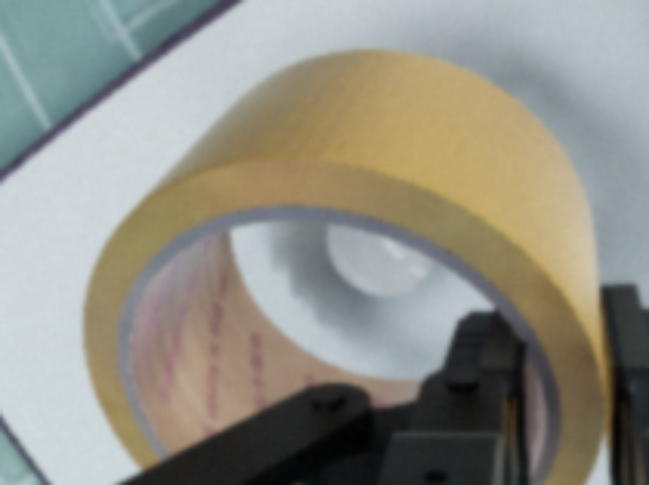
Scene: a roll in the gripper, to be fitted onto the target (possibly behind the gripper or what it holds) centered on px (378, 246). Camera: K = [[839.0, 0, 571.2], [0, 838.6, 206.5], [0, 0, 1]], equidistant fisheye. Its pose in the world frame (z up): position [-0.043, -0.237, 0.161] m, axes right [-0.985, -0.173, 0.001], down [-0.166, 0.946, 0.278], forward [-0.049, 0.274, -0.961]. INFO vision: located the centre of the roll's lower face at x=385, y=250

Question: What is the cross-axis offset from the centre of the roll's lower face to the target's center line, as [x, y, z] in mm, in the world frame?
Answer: [5.0, 6.2, 0.0]

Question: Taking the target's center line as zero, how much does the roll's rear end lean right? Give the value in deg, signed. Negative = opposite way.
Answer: 1

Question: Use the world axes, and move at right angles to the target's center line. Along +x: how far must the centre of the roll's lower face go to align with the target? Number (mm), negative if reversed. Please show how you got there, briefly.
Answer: Move right ≈ -6.0 mm, along [-0.99, -0.17, 0.00]
Move down in the image ≈ 5.3 mm, along [-0.17, 0.99, 0.00]
x: -6.0 × -0.99 + 5.3 × -0.17 = 5.0 mm
Final answer: 5.0

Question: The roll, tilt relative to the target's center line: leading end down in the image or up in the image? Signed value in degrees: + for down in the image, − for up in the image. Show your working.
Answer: Leading end at x=385, y=250
30 mm back along its center line: x=358, y=326
If it were straight, that would be at x=353, y=301
The difference has a component of 26.6 px down in the image
At about 4.72 px/mm, that's 26.6 / 4.72 = 5.6 mm
Its rear end leans asin(5.6 / 30) = 11° that way, so its leading end points up in the image
Final answer: -11

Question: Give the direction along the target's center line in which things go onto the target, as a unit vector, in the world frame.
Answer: [0.00, 0.00, -1.00]

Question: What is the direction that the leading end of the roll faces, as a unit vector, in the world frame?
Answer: [0.04, -0.18, -0.98]

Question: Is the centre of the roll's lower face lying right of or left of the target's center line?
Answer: right

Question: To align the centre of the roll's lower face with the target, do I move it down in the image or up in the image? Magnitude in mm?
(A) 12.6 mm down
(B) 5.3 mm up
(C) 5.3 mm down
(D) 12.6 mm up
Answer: C

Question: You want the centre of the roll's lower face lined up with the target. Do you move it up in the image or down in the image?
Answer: down
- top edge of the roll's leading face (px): x=364, y=47
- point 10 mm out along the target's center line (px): x=369, y=259
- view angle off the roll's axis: 32°
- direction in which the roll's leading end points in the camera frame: [-0.01, -0.45, 0.89]
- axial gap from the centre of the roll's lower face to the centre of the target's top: 18.3 mm
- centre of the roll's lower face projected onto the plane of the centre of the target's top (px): x=400, y=226
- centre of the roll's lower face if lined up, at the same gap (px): x=361, y=272
